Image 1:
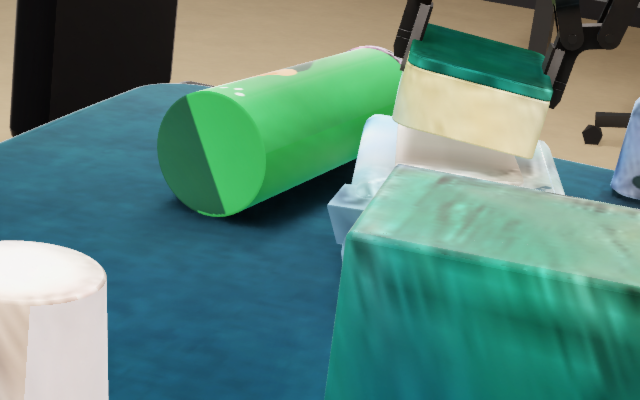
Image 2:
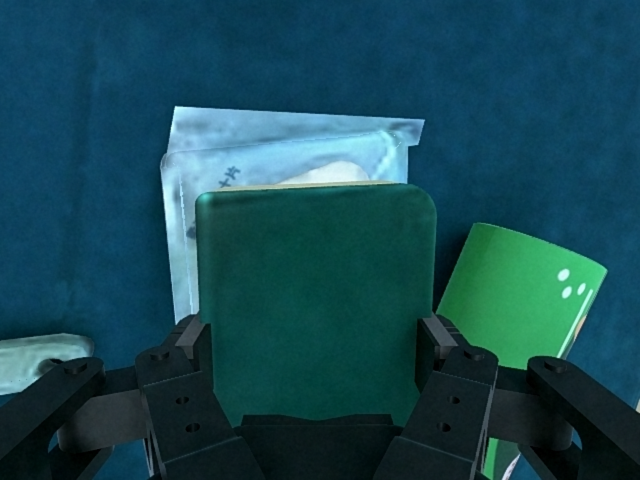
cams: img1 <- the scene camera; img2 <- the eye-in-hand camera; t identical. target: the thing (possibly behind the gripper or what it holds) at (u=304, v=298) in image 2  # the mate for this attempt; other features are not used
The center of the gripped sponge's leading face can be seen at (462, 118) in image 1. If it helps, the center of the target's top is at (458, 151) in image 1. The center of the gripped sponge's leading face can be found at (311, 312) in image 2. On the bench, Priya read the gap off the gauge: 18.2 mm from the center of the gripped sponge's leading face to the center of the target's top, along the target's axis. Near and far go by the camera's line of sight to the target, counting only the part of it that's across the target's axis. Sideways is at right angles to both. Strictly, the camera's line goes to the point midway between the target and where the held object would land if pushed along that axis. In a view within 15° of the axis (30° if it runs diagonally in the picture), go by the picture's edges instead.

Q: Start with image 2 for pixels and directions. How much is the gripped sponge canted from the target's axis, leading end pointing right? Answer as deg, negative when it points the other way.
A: 7.0
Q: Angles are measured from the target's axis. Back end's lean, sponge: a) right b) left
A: b
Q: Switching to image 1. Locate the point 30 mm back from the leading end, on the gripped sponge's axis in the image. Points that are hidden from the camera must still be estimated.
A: (478, 65)
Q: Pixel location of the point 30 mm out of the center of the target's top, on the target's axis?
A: (466, 97)
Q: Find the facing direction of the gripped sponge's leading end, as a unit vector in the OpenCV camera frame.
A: [-0.25, 0.92, 0.30]
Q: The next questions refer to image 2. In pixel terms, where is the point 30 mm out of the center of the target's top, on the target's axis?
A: (316, 321)
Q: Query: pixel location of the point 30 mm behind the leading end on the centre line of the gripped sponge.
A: (315, 343)
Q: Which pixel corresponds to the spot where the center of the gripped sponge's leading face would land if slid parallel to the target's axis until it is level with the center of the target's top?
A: (304, 299)
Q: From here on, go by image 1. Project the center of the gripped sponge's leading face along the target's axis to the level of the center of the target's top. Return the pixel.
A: (457, 151)
